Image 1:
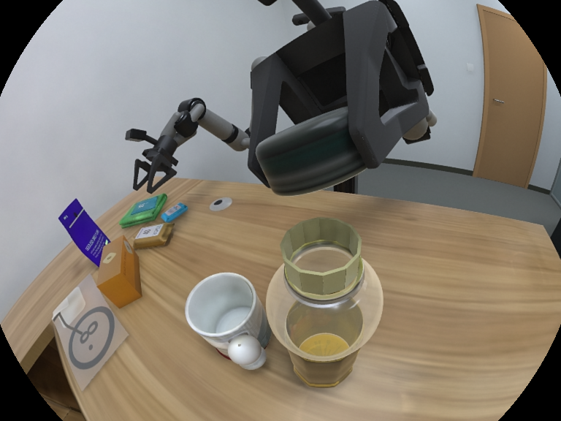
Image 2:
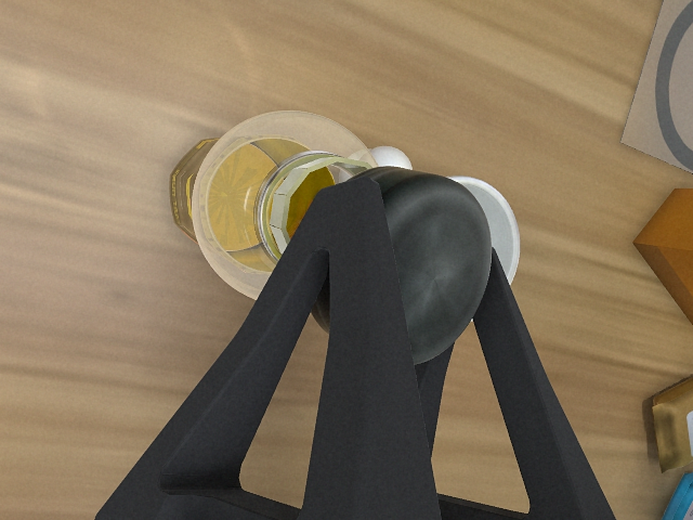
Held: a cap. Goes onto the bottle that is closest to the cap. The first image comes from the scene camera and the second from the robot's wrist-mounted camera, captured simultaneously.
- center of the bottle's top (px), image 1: [321, 242]
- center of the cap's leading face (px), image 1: [324, 168]
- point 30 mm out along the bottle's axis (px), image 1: [316, 179]
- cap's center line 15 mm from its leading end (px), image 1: [308, 130]
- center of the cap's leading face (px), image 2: [377, 257]
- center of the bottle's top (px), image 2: [342, 220]
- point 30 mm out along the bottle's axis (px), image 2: [386, 230]
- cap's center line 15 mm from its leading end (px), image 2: [423, 274]
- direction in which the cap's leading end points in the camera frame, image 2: [-0.60, -0.24, 0.76]
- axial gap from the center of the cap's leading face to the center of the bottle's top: 32 mm
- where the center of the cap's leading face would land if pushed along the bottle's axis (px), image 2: [332, 241]
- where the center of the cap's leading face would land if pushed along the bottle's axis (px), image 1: [328, 233]
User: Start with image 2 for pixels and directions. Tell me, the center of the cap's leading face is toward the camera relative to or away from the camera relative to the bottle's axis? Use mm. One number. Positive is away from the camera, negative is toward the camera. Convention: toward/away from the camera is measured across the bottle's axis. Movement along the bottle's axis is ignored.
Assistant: -1
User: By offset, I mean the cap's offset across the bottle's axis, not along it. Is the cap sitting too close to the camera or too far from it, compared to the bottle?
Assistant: Too close
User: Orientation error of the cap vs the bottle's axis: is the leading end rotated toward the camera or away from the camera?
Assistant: toward
